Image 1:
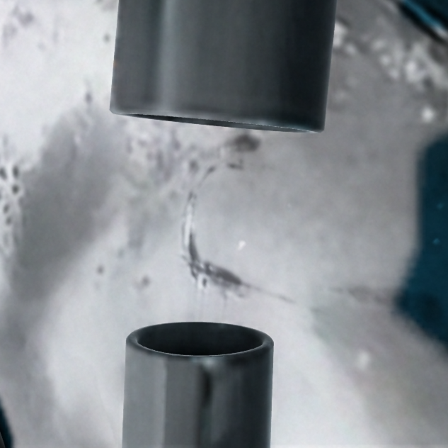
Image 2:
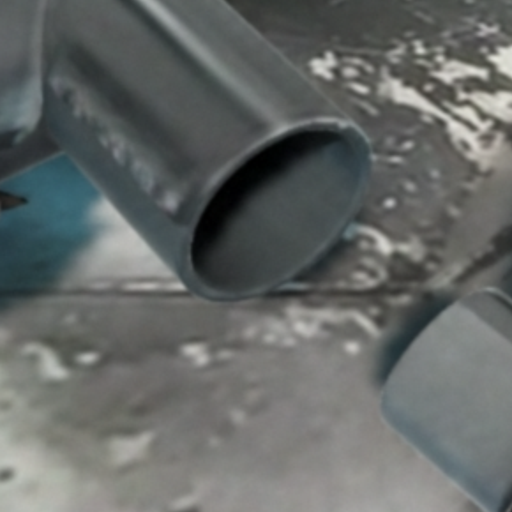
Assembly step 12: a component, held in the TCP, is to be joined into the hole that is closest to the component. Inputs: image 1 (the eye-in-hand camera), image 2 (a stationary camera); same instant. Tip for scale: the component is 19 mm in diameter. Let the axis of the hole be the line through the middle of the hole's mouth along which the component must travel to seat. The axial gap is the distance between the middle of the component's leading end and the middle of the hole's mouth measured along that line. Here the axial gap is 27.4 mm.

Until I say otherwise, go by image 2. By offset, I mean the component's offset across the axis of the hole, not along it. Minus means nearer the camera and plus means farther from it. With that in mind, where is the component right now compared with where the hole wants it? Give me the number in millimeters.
-1 mm

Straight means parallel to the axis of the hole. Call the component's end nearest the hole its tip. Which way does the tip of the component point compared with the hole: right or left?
Left
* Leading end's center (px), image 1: (200, 334)
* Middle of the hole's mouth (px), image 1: (216, 123)
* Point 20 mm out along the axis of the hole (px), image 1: (201, 275)
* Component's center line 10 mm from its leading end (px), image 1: (197, 412)
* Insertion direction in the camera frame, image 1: [0.10, -0.99, -0.05]
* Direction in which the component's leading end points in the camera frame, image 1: [0.03, -1.00, 0.02]
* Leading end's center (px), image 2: (440, 353)
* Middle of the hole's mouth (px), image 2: (281, 214)
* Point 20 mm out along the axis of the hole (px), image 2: (387, 323)
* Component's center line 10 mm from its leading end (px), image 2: (507, 409)
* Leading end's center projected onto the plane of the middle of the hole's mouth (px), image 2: (291, 201)
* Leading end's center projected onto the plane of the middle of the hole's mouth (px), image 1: (220, 123)

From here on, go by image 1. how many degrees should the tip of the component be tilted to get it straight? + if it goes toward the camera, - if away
+4°

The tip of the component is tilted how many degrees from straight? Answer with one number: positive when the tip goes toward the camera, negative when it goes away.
-4°
